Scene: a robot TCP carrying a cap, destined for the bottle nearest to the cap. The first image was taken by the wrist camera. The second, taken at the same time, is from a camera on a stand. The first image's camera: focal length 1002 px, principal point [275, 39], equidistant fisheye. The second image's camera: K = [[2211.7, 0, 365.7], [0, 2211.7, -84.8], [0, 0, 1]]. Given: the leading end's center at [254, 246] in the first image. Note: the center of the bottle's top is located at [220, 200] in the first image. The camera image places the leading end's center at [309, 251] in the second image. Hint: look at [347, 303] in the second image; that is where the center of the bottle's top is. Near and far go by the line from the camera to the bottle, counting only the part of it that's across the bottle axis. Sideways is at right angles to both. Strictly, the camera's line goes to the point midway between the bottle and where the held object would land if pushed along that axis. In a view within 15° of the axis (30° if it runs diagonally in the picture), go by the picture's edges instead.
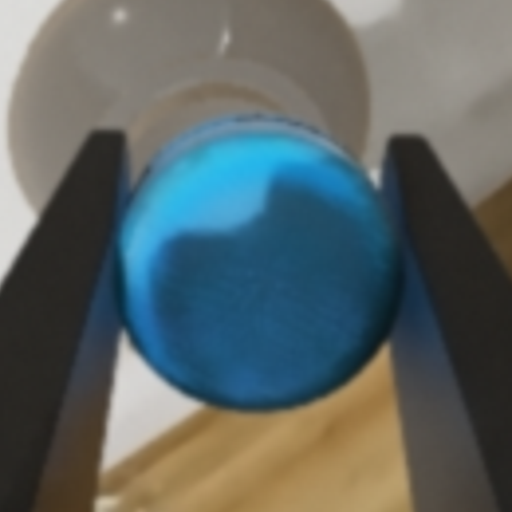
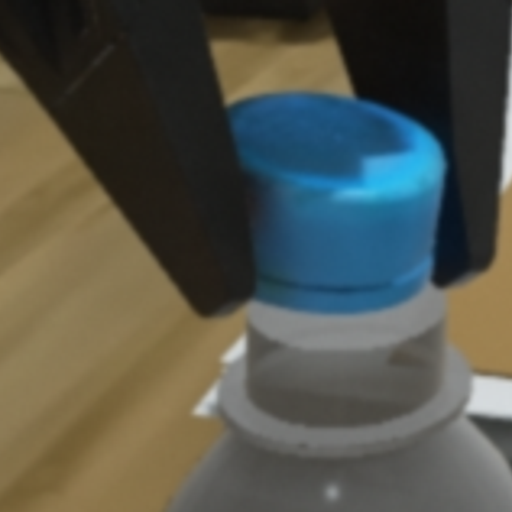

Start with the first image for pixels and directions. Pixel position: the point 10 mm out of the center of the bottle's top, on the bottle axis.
[232, 227]

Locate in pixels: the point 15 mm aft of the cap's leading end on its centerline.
[262, 279]

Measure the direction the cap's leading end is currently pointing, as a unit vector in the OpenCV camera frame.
[-0.07, -0.03, 1.00]

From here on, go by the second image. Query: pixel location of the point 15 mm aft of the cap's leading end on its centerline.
[324, 146]

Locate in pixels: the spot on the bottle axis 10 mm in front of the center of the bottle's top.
[343, 232]

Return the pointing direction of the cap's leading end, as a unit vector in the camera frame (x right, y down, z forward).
[-0.14, 0.94, 0.32]

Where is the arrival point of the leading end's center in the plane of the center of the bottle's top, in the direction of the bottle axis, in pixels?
[311, 299]

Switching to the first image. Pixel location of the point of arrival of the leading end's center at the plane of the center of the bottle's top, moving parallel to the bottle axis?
[245, 226]

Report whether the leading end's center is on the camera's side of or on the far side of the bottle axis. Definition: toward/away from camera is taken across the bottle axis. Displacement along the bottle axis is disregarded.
far side

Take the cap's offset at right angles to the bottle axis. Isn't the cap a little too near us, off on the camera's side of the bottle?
No

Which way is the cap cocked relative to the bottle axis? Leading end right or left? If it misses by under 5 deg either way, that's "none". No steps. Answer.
none

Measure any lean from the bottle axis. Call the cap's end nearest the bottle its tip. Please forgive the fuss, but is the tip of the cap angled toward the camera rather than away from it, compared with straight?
No

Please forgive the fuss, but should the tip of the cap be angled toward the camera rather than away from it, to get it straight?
Yes
